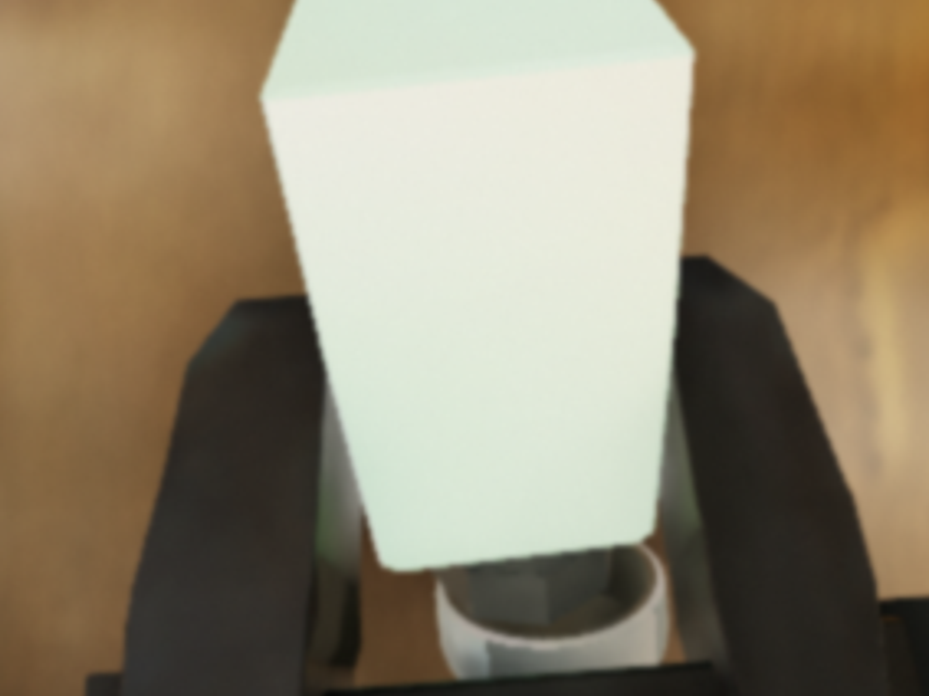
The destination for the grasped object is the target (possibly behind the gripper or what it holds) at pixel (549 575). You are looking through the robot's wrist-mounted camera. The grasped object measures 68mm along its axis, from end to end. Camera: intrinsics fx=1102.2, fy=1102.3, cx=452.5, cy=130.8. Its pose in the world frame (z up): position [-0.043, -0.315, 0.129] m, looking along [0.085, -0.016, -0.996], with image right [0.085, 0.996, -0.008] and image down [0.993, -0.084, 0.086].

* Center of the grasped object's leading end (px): (522, 552)
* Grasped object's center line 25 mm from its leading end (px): (508, 380)
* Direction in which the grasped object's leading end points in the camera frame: [0.09, 0.91, 0.40]
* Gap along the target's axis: 3.4 mm
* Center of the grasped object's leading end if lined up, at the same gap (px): (547, 548)
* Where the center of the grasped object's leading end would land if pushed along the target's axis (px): (524, 578)
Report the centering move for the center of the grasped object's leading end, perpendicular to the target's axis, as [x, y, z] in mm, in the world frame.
[0.0, 3.0, -0.3]
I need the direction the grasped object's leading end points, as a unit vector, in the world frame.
[0.95, 0.00, -0.32]
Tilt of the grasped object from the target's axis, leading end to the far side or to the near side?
Far side
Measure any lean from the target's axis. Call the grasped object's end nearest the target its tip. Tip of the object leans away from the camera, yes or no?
Yes
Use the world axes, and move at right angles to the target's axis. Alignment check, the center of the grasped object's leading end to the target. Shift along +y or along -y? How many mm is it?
3.0 mm +y
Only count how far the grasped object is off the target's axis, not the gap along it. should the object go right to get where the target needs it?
yes
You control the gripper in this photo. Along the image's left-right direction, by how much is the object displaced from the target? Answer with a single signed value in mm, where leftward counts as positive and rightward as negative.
+3.0 mm
